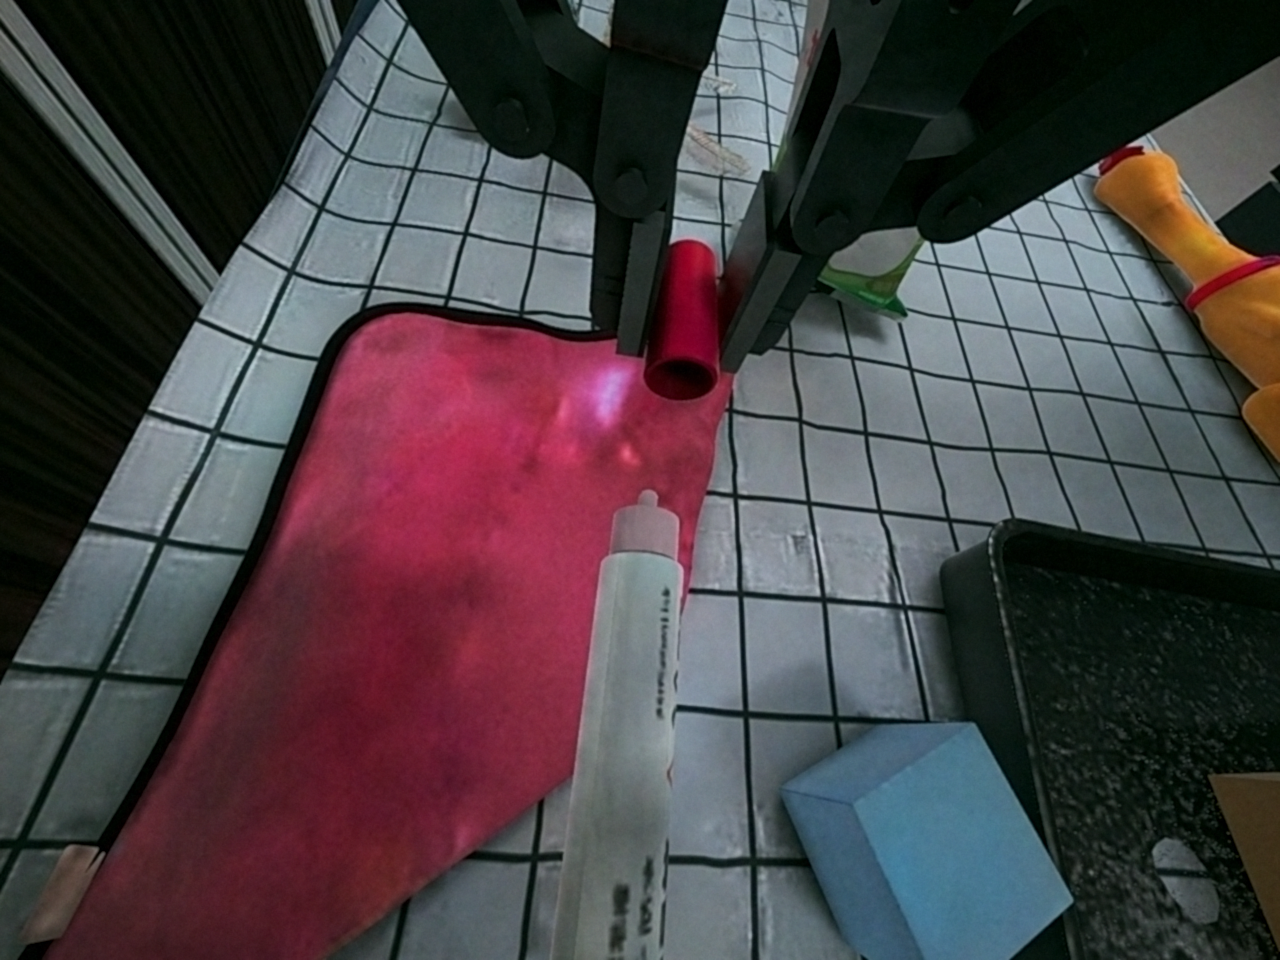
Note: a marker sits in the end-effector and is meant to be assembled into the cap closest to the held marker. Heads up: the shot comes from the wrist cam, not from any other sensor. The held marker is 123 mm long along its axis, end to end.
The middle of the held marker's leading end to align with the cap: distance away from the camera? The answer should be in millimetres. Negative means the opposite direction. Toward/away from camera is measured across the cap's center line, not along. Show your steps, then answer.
Leading end at [649, 490], cap at [680, 380]
Gap along the axis ≈ 25.7 mm
Pushed straight in, it lands at [657, 384]
Its miss has a component of 5.2 px away from the camera
Scale that way ≈ 2.81 px/mm
Offset = 5.2 / 2.81 = 1.9 mm
=> -1.9

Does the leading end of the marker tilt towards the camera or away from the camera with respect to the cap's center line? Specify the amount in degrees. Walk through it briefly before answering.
If it were straight, the marker would be seen about 65° from end-on
It's seen about 64° from end-on
Its rear end leans 65 - 64 = 1° towards the camera, so its leading end points away from the camera
=> 1 deg away

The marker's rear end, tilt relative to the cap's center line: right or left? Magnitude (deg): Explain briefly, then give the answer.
Leading end at [649, 490]
50 mm back along its center line: [622, 784]
If it were straight, that would be at [625, 784]
The difference has a component of 2.2 px left
At about 6.53 px/mm, that's 2.2 / 6.53 = 0.3 mm
Its rear end leans asin(0.3 / 50) = 0° that way
=> 0 deg
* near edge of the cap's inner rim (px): [682, 359]
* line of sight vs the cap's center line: 53 deg
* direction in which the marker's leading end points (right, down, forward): [0.09, -0.89, 0.45]
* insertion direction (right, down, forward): [0.08, -0.90, 0.44]
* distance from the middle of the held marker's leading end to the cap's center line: 5.3 mm
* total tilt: 1 deg
